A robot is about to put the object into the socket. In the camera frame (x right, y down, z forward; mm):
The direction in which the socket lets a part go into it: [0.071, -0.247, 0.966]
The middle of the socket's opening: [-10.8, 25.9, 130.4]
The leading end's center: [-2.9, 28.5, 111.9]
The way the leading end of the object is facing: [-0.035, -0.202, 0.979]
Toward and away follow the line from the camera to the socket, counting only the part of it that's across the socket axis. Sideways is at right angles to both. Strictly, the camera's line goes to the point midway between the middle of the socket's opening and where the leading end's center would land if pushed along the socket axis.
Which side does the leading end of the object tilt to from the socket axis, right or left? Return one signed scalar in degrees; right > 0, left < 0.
-5

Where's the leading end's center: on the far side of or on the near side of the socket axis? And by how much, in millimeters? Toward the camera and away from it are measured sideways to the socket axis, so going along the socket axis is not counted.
near side, 4.3 mm

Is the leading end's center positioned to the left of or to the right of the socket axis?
right

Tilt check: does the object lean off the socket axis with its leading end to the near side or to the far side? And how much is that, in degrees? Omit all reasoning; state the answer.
far side, 4°
